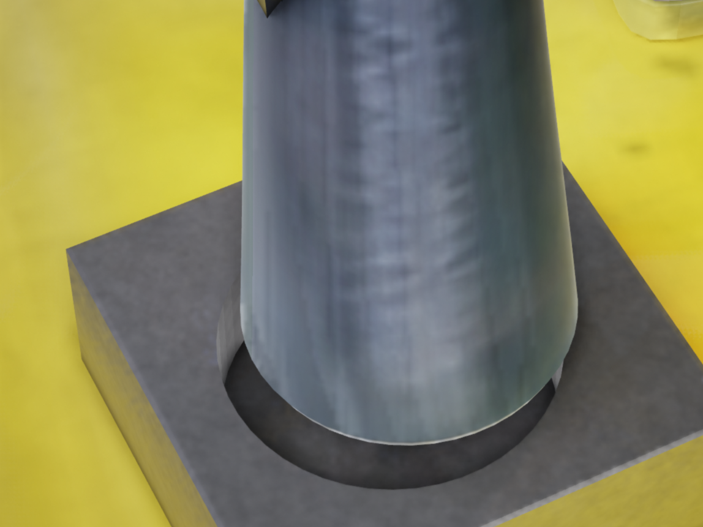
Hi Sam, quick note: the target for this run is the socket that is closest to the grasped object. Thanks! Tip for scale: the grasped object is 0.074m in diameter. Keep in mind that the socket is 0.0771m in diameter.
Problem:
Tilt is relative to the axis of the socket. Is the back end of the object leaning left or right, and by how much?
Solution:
Left, 3°

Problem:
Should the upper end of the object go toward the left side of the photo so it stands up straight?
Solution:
No

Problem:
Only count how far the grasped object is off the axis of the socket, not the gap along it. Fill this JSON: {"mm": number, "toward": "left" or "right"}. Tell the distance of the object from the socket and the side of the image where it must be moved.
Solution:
{"mm": 4.1, "toward": "left"}

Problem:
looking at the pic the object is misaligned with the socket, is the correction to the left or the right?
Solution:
to the left

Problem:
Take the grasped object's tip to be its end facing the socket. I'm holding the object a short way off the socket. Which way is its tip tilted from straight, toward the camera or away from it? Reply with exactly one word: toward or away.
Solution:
toward

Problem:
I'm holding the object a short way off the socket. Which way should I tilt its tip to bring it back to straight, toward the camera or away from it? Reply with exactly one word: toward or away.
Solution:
away

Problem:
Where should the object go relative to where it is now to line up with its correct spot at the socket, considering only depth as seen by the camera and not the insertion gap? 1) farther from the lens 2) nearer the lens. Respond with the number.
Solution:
2

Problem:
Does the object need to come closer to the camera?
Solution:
Yes.

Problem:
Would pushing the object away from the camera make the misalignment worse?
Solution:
Yes
